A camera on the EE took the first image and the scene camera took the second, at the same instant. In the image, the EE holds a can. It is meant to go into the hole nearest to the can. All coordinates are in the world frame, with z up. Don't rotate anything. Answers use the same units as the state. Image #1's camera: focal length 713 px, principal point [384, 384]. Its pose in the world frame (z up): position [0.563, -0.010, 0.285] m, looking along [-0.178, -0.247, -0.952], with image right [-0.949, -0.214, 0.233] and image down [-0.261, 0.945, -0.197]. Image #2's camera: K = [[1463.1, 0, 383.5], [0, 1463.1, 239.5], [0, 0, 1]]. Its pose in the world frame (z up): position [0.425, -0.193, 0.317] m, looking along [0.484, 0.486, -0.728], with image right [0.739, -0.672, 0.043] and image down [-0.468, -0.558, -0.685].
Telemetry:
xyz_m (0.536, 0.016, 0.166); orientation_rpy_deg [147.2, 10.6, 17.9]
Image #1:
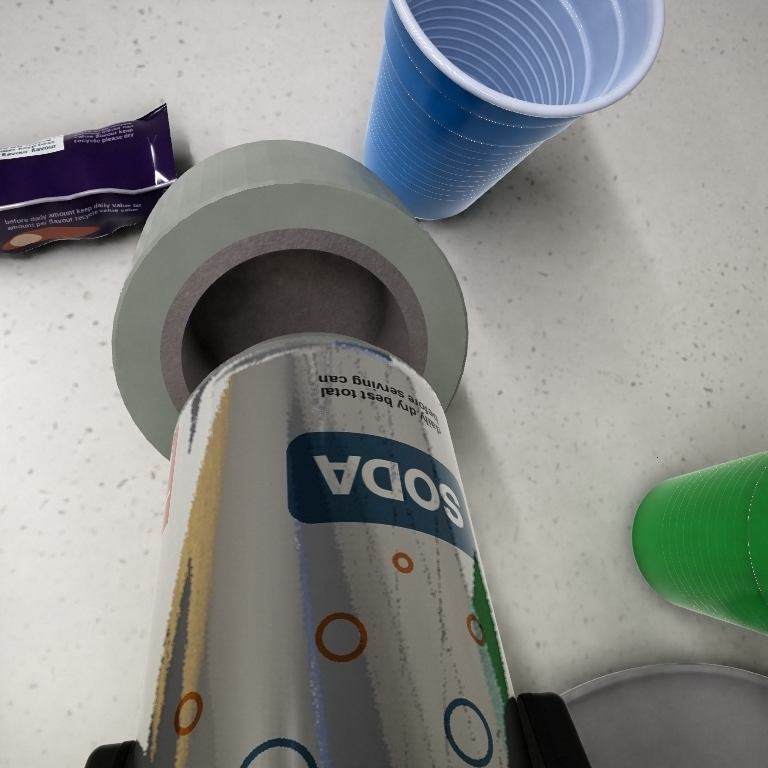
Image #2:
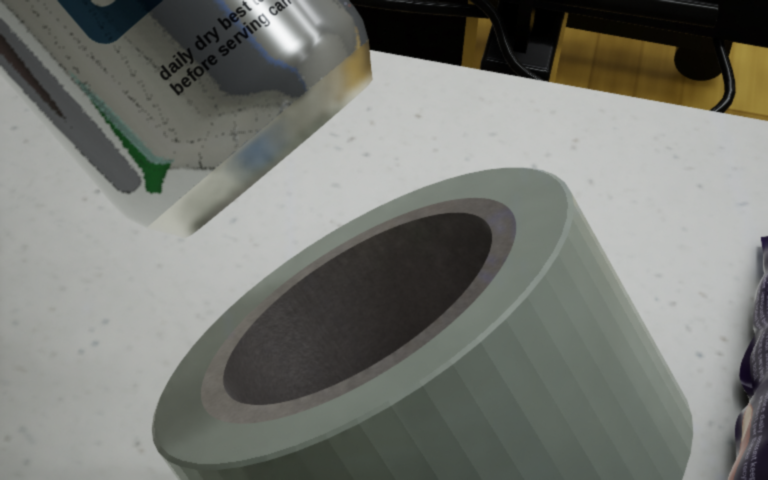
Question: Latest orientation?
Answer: [147.2, 10.6, 17.9]
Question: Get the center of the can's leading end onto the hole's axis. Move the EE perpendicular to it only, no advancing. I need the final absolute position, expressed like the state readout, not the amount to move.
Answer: (0.535, 0.019, 0.164)
